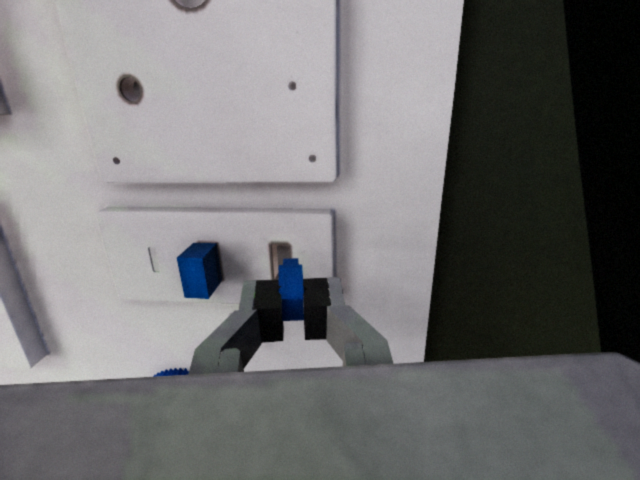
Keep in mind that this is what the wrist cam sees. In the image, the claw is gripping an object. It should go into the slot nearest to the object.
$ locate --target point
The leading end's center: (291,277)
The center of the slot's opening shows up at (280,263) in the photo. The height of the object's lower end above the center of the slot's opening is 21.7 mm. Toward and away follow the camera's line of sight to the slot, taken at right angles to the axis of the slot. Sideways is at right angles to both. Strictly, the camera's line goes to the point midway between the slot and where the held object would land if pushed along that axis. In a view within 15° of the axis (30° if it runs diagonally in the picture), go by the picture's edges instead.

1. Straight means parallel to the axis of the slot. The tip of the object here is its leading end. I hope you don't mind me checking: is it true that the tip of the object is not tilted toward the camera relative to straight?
Yes
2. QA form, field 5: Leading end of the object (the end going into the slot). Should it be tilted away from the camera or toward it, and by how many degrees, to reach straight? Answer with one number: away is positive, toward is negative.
-4°
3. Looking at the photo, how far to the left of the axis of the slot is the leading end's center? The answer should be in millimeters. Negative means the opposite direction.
-7.0
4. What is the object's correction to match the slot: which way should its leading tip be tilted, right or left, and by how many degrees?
Right, 9 degrees
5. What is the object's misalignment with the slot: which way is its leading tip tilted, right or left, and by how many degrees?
Left, 9 degrees
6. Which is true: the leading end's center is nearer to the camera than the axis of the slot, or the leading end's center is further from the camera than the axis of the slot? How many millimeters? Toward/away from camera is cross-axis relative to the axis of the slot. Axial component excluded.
nearer, 7.9 mm
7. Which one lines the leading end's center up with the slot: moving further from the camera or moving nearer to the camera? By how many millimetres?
further, 7.9 mm
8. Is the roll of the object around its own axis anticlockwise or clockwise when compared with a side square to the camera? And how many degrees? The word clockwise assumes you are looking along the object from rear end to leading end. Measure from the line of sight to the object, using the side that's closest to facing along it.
anticlockwise, 3°
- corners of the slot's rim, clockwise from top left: (270,244), (288,244), (290,281), (273,281)
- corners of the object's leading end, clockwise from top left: (283,258), (298,257), (300,294), (285,295)
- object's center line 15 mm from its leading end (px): (291,295)
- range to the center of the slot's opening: 18.1 cm
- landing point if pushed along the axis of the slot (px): (299,255)
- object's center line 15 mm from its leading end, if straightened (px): (285,295)
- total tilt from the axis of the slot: 10°
